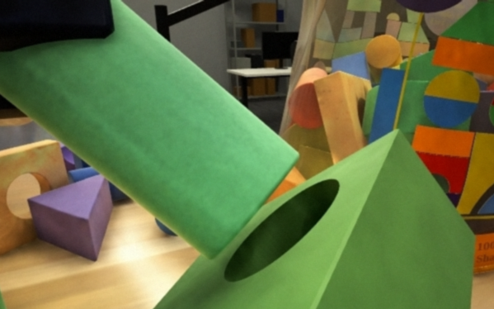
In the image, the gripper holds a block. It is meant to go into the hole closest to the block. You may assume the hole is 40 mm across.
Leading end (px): (256, 207)
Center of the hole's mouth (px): (280, 226)
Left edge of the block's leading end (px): (211, 260)
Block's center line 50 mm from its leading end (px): (107, 81)
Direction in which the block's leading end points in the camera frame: [0.75, 0.65, 0.11]
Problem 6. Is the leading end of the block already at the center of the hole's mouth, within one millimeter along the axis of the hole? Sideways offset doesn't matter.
No
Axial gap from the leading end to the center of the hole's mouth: 8.2 mm
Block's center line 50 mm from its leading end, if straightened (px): (122, 53)
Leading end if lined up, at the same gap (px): (261, 204)
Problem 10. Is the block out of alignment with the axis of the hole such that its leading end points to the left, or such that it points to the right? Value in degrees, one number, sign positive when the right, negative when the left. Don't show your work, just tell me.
9
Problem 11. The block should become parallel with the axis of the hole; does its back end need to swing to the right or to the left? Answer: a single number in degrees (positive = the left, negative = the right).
-9
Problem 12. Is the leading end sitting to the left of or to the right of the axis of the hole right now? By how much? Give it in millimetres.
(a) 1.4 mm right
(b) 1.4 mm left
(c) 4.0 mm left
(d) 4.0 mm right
b
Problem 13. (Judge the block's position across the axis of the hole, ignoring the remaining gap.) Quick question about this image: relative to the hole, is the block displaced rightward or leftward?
It's displaced leftward.
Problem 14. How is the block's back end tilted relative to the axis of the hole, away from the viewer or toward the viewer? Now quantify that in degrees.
Away, 7 degrees
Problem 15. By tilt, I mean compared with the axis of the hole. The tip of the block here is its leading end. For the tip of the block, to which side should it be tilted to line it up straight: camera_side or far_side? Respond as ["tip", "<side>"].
["tip", "far_side"]
